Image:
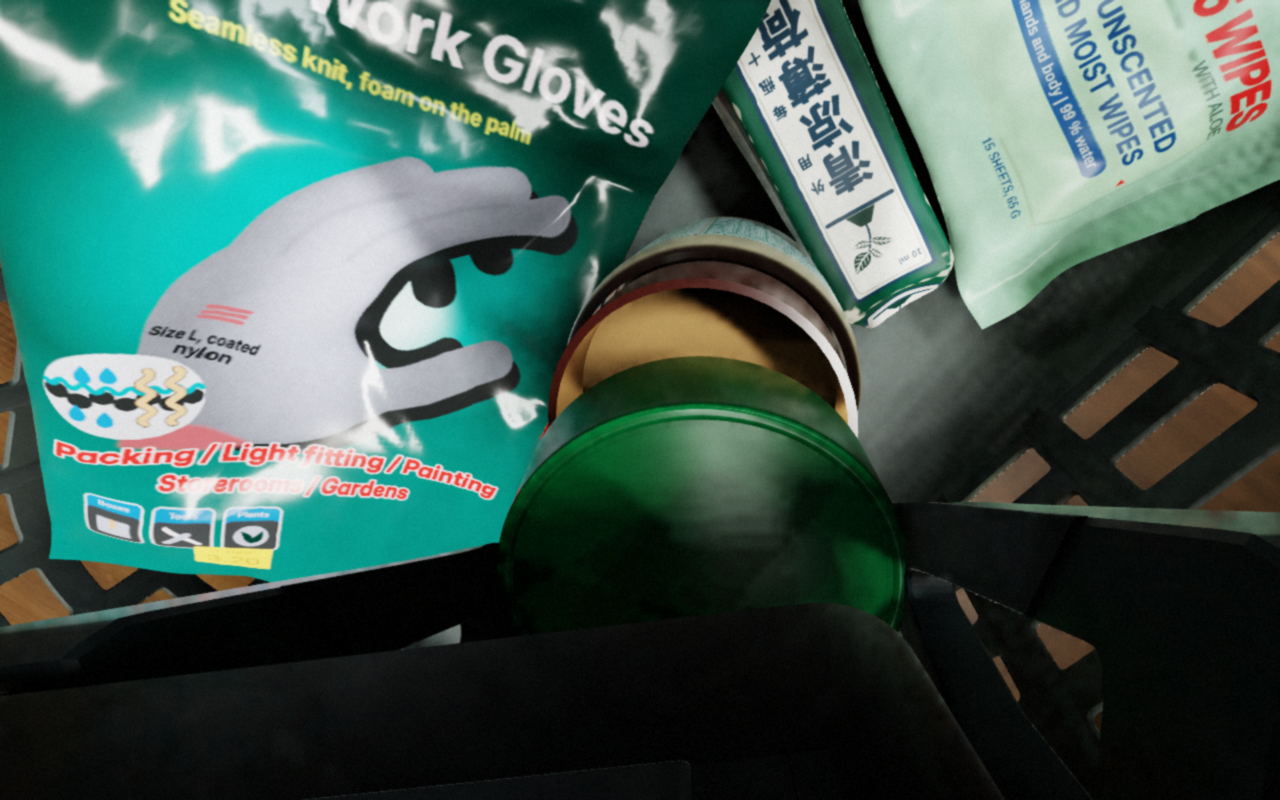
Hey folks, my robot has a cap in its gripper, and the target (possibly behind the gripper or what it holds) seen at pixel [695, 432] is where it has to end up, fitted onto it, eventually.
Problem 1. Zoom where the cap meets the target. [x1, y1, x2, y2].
[430, 50, 1180, 800]
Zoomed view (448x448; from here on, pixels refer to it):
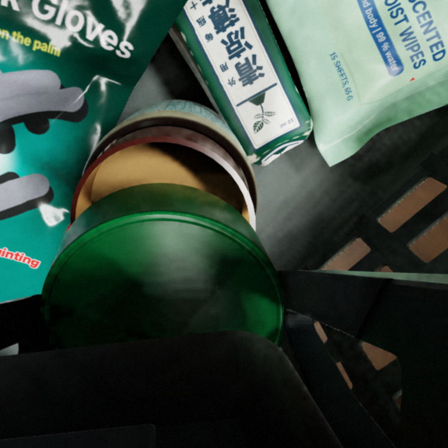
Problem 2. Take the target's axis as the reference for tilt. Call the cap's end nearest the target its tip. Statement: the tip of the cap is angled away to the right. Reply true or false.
false
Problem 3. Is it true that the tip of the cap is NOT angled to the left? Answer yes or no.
no
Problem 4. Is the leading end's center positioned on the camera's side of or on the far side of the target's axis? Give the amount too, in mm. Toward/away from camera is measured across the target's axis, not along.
16 mm to the far side
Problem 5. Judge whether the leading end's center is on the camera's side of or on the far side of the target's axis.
far side
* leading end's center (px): [159, 282]
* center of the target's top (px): [158, 228]
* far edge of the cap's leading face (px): [142, 361]
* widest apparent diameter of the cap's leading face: 211 px
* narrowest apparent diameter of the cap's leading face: 179 px
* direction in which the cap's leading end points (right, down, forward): [0.07, -0.38, 0.92]
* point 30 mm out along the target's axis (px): [146, 279]
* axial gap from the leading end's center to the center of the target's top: 6 mm
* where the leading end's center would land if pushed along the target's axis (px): [160, 272]
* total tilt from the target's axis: 7°
